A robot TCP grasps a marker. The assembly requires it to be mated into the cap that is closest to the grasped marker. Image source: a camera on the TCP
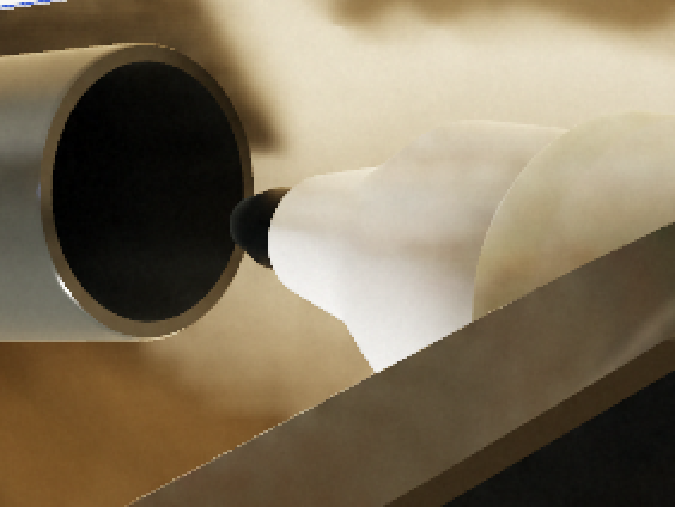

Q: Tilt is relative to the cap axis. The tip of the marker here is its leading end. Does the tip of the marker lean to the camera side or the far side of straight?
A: It leans to the far side, by 13°.
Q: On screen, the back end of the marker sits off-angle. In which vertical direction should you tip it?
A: Up
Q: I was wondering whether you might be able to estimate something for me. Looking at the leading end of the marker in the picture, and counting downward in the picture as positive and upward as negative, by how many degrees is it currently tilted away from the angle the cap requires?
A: -7°
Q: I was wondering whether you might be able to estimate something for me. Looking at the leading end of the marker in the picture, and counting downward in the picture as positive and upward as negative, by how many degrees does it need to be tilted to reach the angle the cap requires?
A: +7°
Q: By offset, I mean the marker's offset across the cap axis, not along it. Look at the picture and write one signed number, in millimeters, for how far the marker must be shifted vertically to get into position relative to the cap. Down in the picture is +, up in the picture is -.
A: -1.8 mm
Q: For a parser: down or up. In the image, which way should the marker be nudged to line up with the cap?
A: up
